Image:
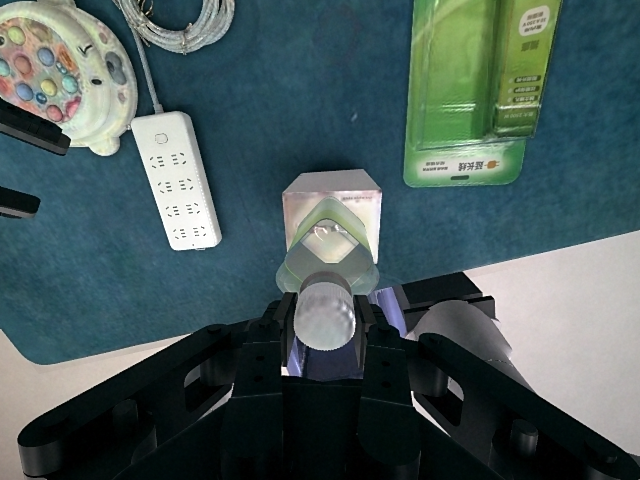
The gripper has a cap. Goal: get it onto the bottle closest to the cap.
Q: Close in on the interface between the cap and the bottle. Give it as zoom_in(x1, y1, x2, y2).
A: zoom_in(270, 260, 370, 360)
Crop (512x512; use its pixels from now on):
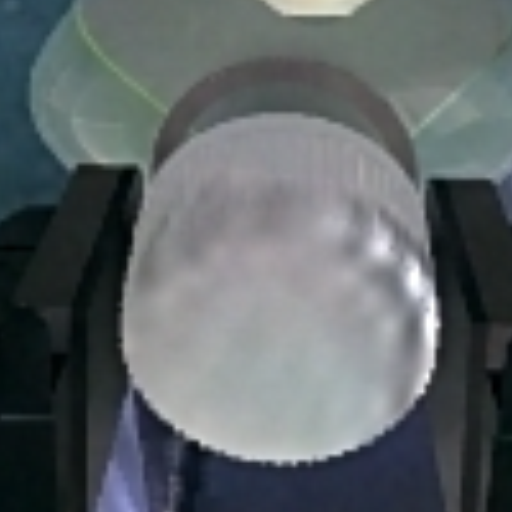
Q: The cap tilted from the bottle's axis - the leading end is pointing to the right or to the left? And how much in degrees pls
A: left, 1°
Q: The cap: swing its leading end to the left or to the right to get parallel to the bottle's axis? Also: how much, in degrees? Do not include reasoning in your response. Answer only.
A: right, 1°
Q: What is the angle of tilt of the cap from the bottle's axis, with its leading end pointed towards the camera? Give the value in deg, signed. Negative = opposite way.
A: 2
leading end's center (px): (282, 239)
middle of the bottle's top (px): (283, 181)
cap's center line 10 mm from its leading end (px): (279, 295)
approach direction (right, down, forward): [0.06, -0.34, 0.94]
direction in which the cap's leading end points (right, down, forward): [0.04, -0.36, 0.93]
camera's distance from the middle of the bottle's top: 17.2 cm
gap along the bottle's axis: 0.0127 m
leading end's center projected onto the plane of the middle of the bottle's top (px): (287, 178)
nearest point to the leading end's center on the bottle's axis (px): (278, 242)
